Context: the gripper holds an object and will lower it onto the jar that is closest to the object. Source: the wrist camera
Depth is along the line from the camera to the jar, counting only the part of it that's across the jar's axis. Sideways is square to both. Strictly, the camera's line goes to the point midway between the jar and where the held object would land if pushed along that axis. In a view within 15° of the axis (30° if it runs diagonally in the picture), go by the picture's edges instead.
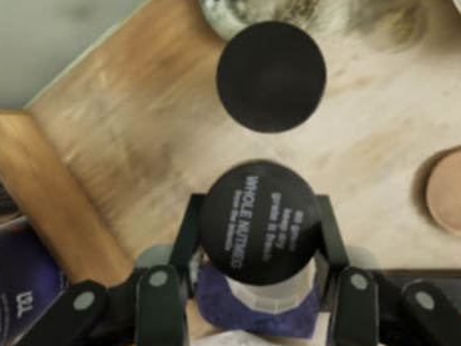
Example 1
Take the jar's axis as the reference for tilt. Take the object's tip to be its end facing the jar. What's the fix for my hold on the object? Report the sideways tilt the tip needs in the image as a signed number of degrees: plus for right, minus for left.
10°

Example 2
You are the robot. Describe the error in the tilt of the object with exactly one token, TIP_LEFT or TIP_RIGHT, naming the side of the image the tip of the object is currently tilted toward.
TIP_LEFT

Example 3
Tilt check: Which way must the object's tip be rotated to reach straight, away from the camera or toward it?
The tip must be rotated 6° toward the camera.

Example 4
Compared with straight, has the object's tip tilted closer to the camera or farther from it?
Farther from the camera.

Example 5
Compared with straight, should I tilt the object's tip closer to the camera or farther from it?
Closer to the camera.

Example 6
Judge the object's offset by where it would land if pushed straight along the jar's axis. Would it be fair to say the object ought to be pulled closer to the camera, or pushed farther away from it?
pushed

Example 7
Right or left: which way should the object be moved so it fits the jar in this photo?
right

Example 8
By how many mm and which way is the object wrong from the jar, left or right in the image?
12.8 mm left

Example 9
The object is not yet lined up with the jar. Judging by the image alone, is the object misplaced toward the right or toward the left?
Toward the left
